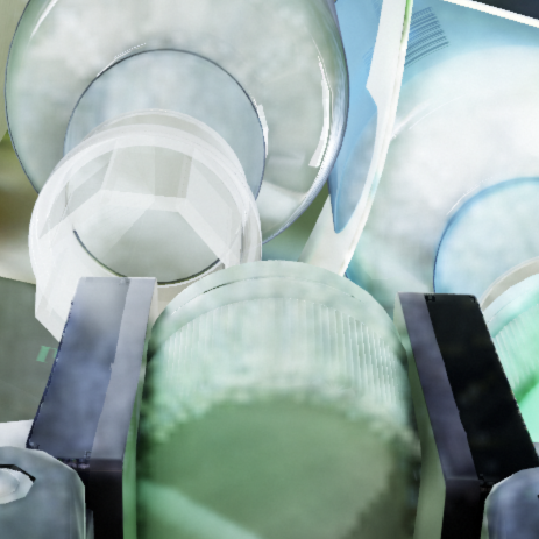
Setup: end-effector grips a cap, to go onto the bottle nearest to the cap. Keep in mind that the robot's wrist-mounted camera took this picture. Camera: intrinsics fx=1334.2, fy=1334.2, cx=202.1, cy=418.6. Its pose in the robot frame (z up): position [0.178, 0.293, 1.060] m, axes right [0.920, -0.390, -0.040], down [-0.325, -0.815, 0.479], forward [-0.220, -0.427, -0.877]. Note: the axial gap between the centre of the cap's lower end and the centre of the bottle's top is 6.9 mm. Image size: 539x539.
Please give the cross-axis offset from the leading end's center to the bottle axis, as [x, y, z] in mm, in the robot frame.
[-9.9, 10.6, 0.0]
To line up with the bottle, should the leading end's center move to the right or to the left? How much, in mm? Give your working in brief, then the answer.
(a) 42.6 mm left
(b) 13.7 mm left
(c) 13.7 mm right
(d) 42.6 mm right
Leading end at (272, 378), bottle at (136, 289)
Gap along the axis ≈ 6.9 mm
Pushed straight on, it lands at (272, 346)
Its miss has a component of 140.9 px to the right
Scale that way ≈ 10.27 px/mm
Offset = 140.9 / 10.27 = 13.7 mm
Answer: b
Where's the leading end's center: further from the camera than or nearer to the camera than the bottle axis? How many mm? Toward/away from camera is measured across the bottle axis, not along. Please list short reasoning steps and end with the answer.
Leading end at (272, 378), bottle at (136, 289)
Gap along the axis ≈ 6.9 mm
Pushed straight on, it lands at (272, 346)
Its miss has a component of 44.2 px further from the camera
Scale that way ≈ 9.38 px/mm
Offset = 44.2 / 9.38 = 4.7 mm
Answer: further, 4.7 mm
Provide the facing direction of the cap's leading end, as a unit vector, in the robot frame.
[0.03, 0.09, -1.00]
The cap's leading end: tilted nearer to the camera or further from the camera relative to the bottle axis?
nearer
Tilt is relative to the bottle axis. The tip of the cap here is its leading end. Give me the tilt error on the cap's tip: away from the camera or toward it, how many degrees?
Toward the camera, 5°
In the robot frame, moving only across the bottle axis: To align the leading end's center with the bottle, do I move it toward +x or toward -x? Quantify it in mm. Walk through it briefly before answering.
Move to the right ≈ -13.7 mm, along [0.88, -0.47, 0.00]
Move further from the camera ≈ -4.7 mm, along [-0.47, -0.88, 0.00]
x: -13.7 × 0.88 + -4.7 × -0.47 = -9.8 mm
Answer: -x, 9.8 mm
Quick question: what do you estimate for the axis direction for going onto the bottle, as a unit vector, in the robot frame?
[0.00, 0.00, -1.00]
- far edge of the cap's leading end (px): (258, 484)
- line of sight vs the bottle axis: 24 degrees
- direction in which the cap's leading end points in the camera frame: [0.03, -0.56, 0.83]
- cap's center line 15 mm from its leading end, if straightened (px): (273, 459)
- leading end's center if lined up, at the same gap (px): (129, 318)
